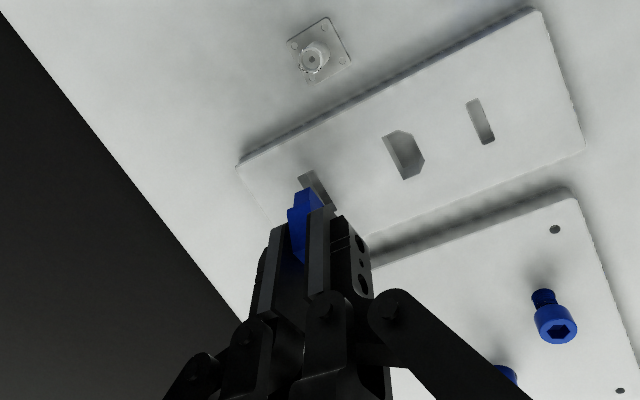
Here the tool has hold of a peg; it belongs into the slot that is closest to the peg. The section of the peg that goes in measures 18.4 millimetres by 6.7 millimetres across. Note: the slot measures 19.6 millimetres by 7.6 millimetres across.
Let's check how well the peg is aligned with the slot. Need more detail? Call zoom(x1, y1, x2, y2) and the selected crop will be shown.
zoom(270, 160, 380, 270)
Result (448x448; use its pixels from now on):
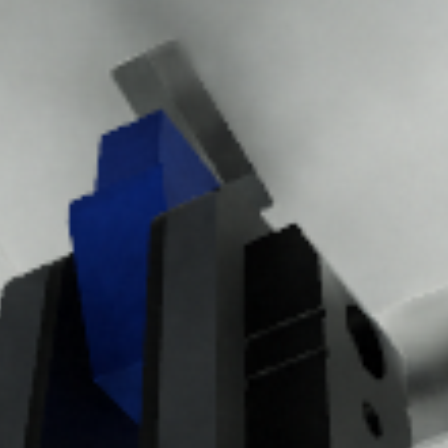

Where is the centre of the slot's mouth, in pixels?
(192, 138)

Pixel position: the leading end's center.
(182, 187)

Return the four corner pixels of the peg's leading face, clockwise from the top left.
(99, 135), (161, 108), (261, 235), (201, 259)

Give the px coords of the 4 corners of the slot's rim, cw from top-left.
(107, 70), (175, 38), (275, 205), (209, 233)

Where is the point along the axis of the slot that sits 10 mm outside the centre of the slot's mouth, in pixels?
(174, 187)

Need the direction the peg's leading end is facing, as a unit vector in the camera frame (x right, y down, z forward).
[0.03, -0.67, 0.74]

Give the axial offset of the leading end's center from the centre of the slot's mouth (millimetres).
4.6 mm

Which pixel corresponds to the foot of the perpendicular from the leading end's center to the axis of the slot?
(184, 160)

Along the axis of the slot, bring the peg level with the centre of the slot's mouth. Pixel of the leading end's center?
(190, 164)

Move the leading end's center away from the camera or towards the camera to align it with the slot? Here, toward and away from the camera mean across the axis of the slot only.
Towards

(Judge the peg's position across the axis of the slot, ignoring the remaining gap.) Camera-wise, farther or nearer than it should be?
Farther

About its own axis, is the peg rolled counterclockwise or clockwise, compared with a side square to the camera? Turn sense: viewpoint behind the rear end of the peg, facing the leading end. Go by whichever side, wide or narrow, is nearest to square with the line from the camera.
Counterclockwise

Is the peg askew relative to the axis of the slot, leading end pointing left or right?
Left

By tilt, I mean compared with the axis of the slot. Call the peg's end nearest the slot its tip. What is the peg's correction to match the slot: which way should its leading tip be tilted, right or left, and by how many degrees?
Right, 12 degrees

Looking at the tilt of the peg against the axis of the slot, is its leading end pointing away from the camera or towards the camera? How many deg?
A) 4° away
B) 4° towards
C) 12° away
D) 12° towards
D

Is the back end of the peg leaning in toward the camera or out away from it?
away
